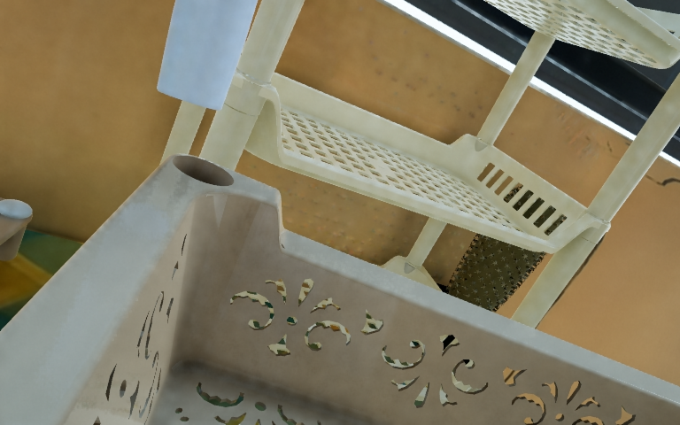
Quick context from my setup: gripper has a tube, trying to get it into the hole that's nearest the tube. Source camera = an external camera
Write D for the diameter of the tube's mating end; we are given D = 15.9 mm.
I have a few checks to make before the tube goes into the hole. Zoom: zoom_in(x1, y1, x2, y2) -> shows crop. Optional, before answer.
zoom_in(40, 0, 290, 250)
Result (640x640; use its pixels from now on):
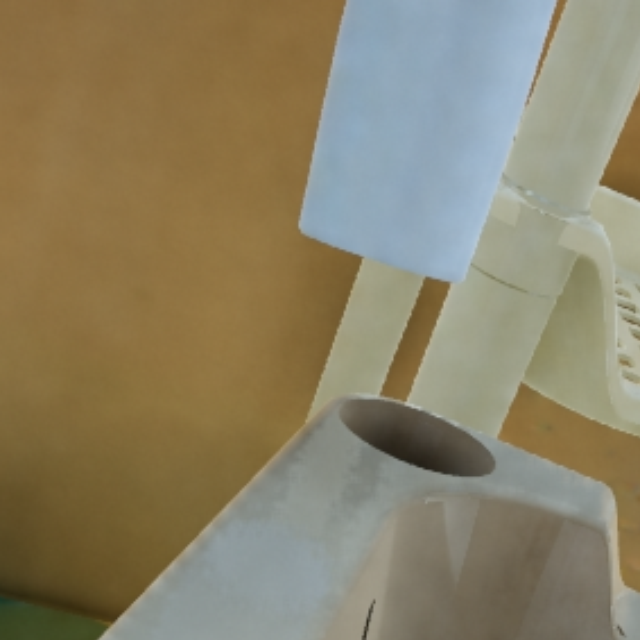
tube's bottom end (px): (382, 257)
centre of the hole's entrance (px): (418, 437)
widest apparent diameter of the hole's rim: 168 px
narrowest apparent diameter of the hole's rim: 55 px
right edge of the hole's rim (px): (496, 467)
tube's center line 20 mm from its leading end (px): (442, 39)
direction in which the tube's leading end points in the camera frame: [-0.32, 0.93, 0.18]
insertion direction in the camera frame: [-0.43, 0.85, 0.31]
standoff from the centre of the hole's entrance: 16.8 mm
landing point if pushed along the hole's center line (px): (322, 418)
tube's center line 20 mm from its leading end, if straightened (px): (459, 46)

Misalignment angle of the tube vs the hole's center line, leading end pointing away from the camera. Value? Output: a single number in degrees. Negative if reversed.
-10

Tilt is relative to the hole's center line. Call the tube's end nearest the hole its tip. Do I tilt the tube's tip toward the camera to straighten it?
No.

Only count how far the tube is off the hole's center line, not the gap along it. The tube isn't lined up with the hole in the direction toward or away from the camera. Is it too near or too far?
Too near

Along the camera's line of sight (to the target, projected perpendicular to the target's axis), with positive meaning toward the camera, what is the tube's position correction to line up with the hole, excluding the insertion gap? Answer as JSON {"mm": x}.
{"mm": -4.5}

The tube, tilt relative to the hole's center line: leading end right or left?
right

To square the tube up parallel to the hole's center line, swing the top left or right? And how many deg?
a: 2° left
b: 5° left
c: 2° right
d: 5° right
d

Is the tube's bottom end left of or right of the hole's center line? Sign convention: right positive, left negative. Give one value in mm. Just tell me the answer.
-9.1

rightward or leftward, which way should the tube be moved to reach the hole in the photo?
rightward
